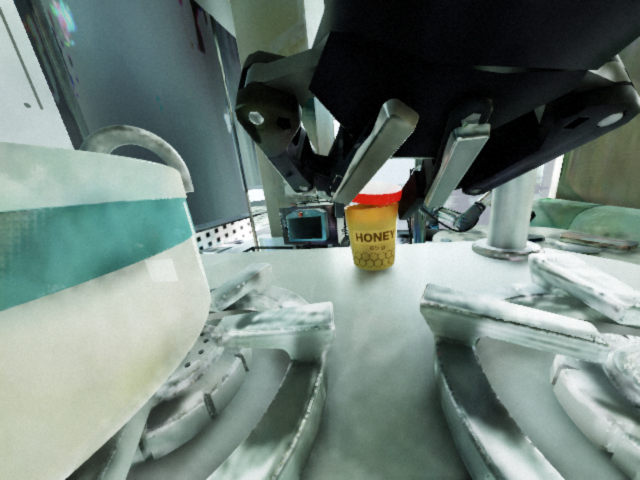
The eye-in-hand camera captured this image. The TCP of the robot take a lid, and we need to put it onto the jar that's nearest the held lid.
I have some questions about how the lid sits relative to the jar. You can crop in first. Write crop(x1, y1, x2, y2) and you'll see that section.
crop(320, 140, 430, 250)
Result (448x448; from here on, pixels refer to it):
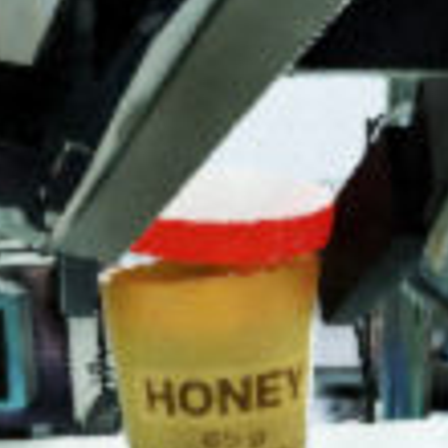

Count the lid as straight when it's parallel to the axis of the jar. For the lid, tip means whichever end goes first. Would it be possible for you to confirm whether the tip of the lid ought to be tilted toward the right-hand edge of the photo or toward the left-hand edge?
It ought to be tilted toward the right-hand edge.

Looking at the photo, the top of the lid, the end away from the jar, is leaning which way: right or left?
right

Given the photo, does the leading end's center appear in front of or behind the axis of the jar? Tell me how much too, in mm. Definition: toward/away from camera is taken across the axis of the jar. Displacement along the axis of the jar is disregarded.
Unclear from this view: somewhere between 12.0 mm in front and 18.0 mm behind. A closer look or another angle would help.

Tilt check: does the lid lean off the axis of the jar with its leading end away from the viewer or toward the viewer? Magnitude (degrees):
11° away

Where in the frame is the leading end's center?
[203, 227]

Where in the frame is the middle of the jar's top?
[204, 264]

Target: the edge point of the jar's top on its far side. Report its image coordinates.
[203, 253]

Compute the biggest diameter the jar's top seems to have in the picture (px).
224

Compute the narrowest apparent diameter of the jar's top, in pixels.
26

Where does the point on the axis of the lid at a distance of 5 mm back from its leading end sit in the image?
[205, 203]

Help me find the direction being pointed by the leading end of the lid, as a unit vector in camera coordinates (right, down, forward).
[0.02, 0.89, 0.46]

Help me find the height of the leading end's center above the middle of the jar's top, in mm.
7.7

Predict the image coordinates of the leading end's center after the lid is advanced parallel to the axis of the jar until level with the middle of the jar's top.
[205, 264]

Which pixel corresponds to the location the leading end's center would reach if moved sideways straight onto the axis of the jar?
[202, 227]
